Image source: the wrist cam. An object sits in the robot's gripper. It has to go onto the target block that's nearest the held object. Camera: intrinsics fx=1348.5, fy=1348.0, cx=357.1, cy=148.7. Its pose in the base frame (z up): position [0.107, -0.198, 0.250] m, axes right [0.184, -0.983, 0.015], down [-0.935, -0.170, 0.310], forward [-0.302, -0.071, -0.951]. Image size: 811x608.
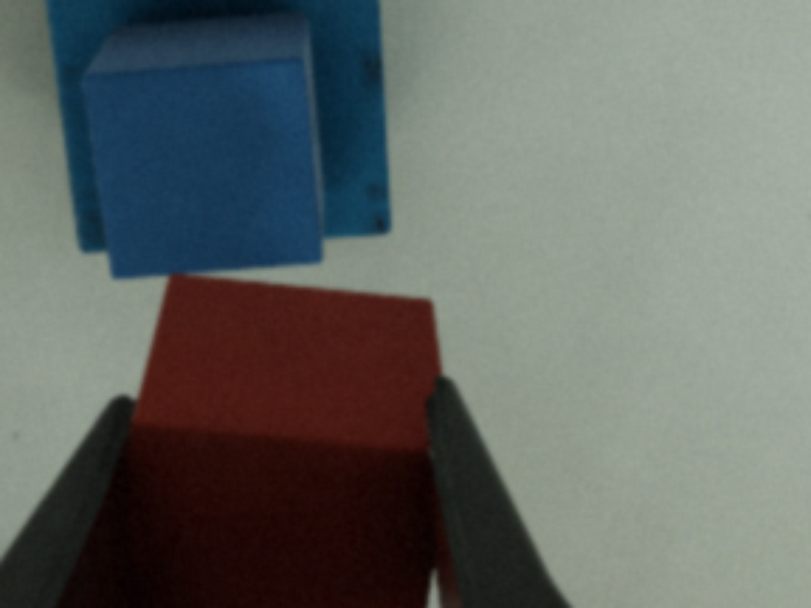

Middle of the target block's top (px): (204, 173)
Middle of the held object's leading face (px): (288, 399)
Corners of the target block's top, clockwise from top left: (79, 74), (305, 57), (324, 266), (109, 283)
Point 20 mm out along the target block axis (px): (189, 227)
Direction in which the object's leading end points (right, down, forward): [-0.01, -0.38, 0.93]
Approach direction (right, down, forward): [-0.01, -0.31, 0.95]
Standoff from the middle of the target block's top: 37.5 mm
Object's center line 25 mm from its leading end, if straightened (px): (279, 530)
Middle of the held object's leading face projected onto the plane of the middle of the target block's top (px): (297, 266)

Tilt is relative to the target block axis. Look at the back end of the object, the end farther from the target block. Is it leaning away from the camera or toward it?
Away

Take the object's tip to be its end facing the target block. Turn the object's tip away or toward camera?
away

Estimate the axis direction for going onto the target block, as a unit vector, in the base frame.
[0.00, 0.00, -1.00]

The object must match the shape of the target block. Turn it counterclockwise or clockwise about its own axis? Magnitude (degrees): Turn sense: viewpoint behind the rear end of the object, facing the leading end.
Counterclockwise, 11°

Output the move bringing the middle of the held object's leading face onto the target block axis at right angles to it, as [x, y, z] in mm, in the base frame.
[11.1, 14.5, 0.0]

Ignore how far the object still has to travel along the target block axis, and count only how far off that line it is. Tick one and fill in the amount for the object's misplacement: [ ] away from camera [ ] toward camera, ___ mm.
Away from camera, 11.3 mm

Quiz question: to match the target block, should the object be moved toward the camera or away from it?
Toward it

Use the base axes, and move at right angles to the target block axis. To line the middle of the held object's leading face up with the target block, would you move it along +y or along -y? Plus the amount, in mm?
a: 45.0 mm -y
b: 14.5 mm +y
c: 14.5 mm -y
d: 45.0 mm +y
b

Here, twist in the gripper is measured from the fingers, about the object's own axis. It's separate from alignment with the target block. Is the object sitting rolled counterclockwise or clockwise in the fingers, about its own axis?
Clockwise
